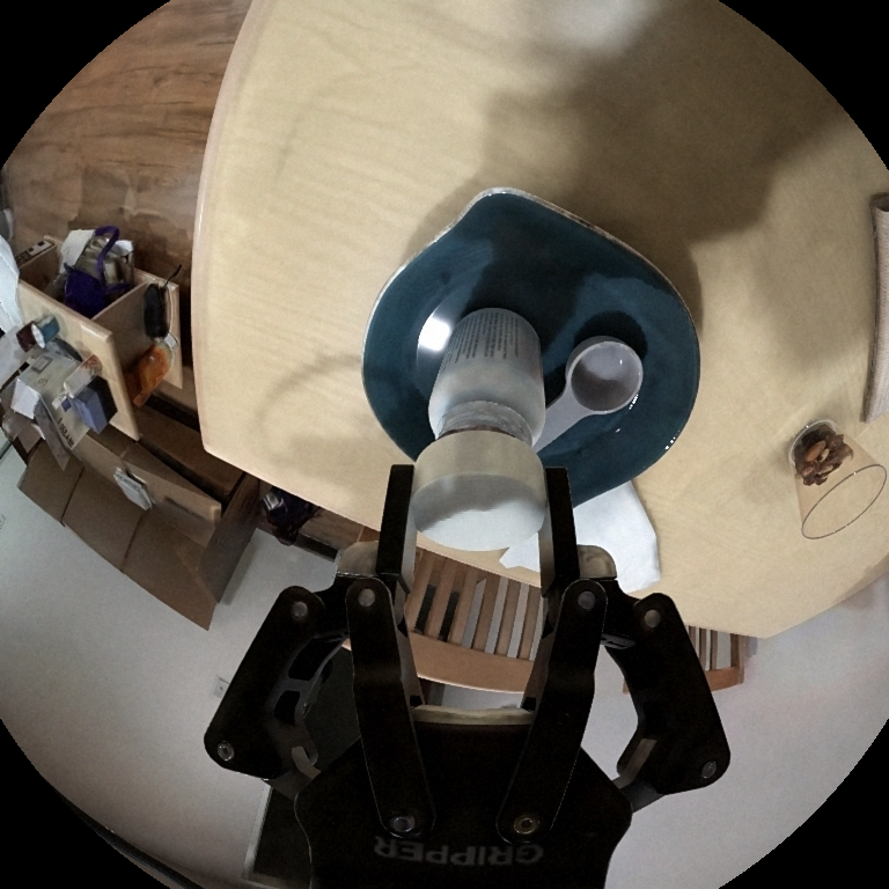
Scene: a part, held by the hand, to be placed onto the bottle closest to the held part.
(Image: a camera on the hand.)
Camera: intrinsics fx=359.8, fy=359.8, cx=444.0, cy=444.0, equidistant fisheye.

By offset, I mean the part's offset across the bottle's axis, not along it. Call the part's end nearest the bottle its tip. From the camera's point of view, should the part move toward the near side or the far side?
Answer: Toward the far side.
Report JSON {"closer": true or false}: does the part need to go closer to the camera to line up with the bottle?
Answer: {"closer": false}
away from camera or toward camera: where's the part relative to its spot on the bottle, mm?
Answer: toward camera, 5.9 mm
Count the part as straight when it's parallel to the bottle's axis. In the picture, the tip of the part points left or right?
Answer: left
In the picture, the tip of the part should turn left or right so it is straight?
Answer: right
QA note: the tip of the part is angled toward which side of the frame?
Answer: Left
